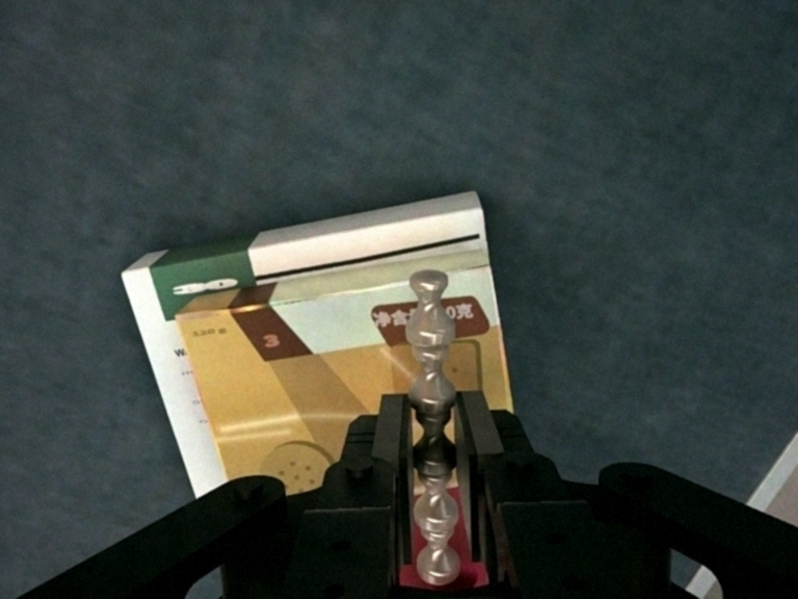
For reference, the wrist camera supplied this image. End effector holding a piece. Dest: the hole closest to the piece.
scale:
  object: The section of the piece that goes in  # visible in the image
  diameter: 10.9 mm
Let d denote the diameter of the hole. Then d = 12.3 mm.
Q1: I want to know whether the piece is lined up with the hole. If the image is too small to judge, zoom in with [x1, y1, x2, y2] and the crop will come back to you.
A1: [310, 389, 520, 599]
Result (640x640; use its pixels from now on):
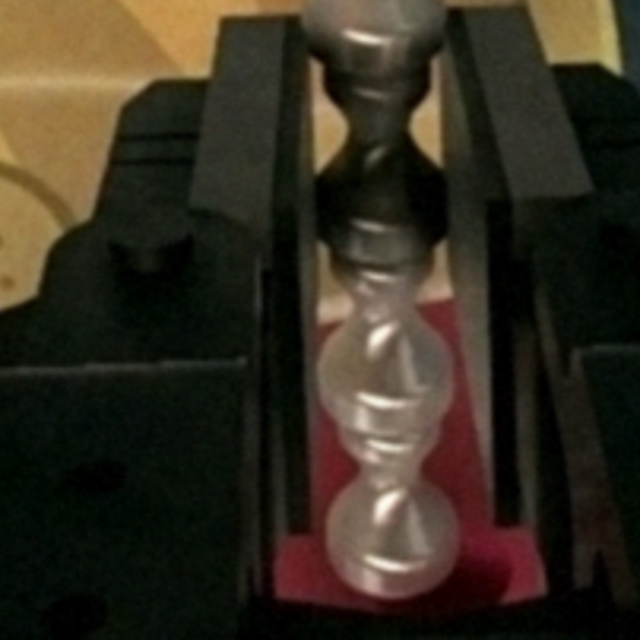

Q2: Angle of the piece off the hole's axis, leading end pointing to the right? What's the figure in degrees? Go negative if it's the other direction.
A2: -8

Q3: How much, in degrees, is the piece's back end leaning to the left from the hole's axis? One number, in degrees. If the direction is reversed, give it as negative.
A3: -8

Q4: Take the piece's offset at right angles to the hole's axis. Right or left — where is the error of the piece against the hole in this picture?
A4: Left
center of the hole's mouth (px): [439, 574]
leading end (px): [393, 556]
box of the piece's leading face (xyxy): [328, 510, 458, 604]
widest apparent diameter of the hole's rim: 148 px
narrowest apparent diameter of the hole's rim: 108 px
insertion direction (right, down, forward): [0.19, 0.93, 0.33]
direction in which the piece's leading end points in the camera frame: [0.05, 0.94, 0.33]
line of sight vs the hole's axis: 48°
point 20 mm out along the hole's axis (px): [399, 378]
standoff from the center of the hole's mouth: 2.3 mm
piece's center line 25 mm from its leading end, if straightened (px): [339, 308]
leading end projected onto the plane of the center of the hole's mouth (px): [397, 577]
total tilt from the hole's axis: 8°
